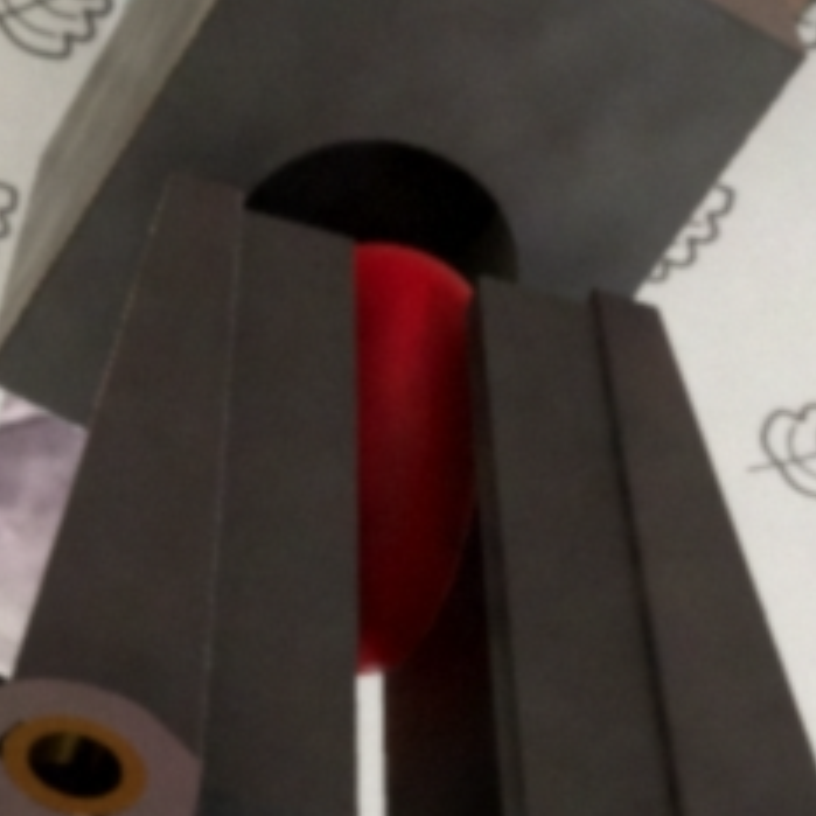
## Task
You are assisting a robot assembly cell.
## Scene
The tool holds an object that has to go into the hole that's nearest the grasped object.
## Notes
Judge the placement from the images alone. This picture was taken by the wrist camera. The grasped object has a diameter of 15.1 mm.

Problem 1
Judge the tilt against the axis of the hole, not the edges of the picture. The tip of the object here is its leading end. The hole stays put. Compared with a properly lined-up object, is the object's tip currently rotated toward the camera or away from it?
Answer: The tip is rotated 7° toward the camera.
